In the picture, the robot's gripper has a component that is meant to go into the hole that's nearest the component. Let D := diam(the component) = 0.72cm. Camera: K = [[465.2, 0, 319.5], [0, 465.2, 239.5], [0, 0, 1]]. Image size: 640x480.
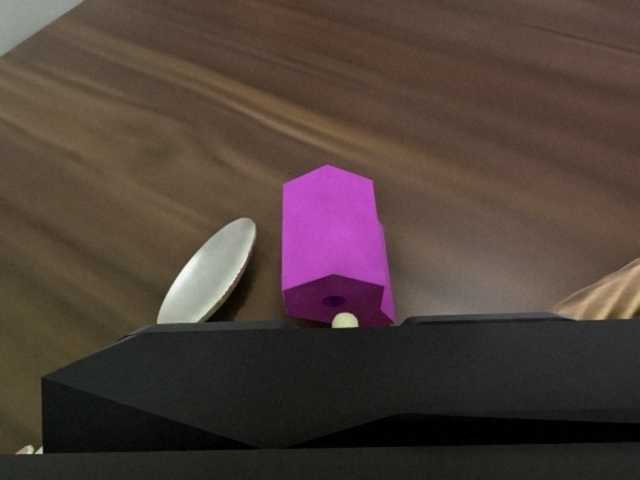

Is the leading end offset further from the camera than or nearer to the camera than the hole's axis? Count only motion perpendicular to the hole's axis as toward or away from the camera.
Nearer
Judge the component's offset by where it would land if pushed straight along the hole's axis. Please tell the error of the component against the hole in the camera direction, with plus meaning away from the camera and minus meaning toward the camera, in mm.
-8.7 mm
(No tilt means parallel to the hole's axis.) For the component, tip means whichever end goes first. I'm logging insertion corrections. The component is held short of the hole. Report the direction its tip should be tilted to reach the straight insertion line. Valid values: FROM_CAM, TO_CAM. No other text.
TO_CAM
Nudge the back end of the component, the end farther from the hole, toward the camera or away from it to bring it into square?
Away from it
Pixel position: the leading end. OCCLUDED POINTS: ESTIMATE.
(344, 316)
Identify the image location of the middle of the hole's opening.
(333, 301)
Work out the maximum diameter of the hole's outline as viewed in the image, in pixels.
25 px
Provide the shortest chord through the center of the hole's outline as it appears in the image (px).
11 px
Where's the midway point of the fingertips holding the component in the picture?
(348, 399)
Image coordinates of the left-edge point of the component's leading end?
(333, 316)
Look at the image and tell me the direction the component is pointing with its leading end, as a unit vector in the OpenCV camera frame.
[0.00, -0.76, 0.65]
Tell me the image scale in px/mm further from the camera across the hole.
1.4
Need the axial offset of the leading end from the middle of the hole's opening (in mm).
9.2 mm
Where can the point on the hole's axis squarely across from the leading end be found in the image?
(335, 328)
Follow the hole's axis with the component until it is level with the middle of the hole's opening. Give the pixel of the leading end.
(342, 287)
